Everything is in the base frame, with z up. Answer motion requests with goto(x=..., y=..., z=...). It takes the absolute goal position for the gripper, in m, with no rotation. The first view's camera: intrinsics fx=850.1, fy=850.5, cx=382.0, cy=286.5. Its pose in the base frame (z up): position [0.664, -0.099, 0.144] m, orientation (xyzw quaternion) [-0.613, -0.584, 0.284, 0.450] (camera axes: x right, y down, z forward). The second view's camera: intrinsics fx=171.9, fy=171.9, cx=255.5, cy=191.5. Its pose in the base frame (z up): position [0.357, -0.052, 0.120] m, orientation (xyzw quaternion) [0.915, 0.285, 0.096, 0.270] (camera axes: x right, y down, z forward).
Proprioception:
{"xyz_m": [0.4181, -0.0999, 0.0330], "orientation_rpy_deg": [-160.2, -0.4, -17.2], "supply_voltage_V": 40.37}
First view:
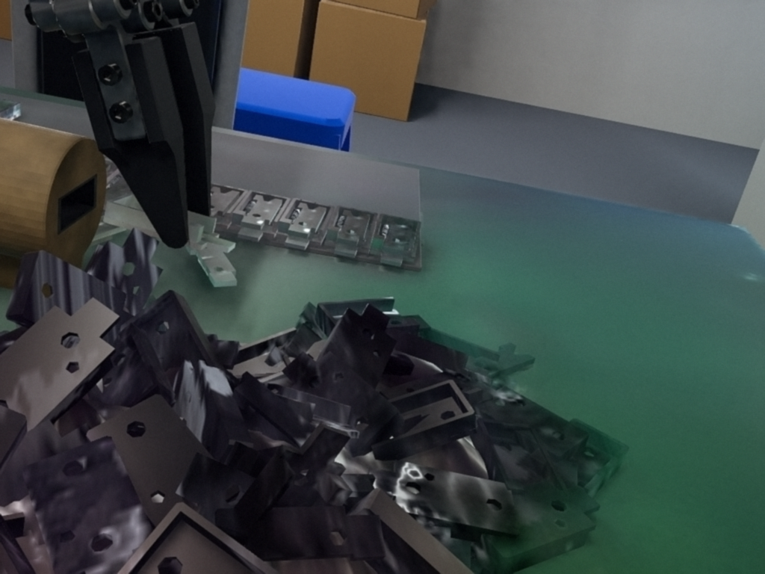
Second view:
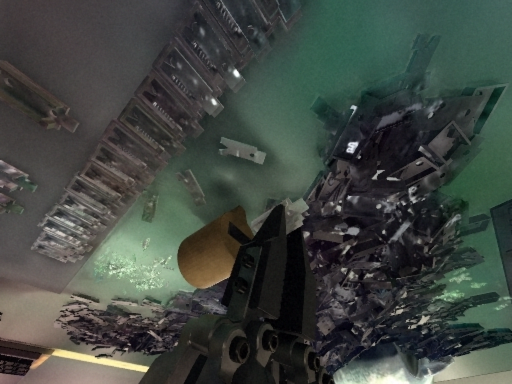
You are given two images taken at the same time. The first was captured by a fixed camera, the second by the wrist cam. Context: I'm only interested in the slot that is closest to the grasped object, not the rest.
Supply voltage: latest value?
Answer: 40.37 V
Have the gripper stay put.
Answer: goto(x=0.4181, y=-0.0999, z=0.0330)
